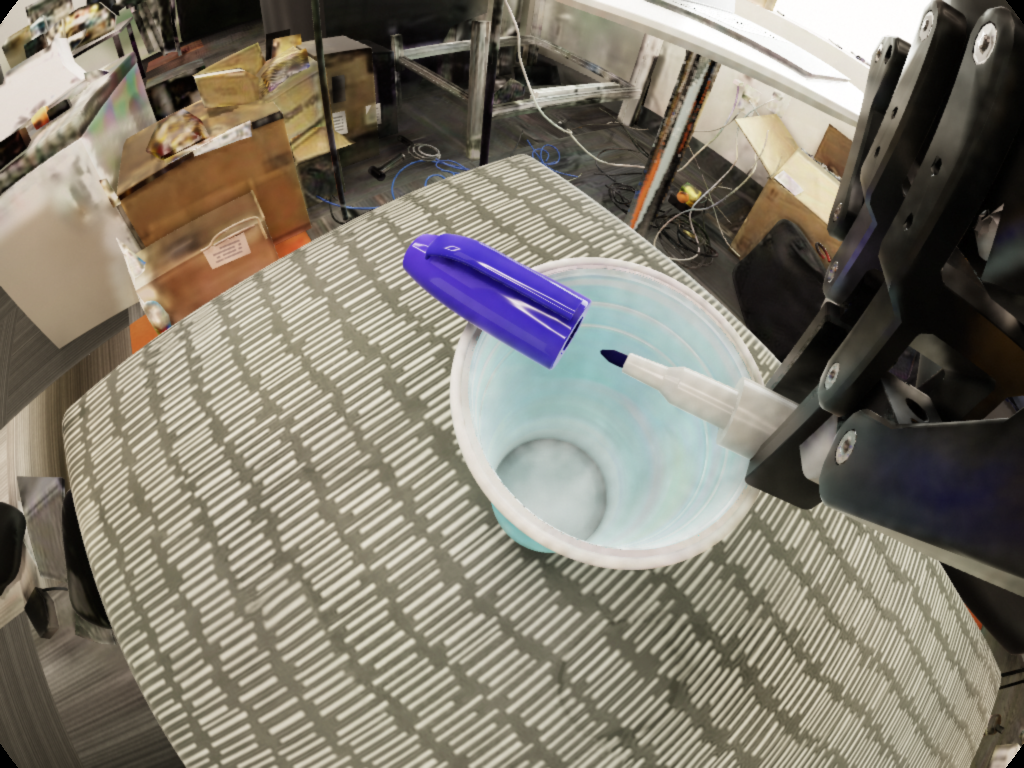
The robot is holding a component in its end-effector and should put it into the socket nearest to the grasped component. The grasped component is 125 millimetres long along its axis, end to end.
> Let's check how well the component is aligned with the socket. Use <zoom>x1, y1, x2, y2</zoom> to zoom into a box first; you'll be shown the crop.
<zoom>540, 280, 710, 450</zoom>
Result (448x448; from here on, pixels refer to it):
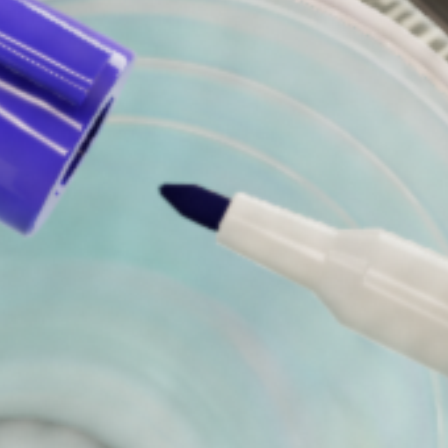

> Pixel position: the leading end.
[158, 187]

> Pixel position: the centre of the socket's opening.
[84, 143]

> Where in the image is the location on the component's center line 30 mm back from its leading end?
[428, 306]

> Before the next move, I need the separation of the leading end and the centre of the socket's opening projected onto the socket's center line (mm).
8 mm

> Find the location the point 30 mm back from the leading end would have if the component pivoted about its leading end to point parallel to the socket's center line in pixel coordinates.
[406, 333]

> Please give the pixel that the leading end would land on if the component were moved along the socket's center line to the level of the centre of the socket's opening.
[87, 147]

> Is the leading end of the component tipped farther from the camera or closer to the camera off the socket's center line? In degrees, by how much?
Farther, 8 degrees

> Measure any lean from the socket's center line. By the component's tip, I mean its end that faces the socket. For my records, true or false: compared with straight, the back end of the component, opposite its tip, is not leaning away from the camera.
True

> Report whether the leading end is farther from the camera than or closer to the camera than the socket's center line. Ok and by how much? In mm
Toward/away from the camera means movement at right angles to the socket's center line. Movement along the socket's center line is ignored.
Hard to tell from this view: somewhere between 3 mm farther and 17 mm farther. I'd look again from closer, or from another side.

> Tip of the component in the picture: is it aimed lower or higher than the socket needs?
lower

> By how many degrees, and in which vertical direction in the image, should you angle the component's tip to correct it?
6° up
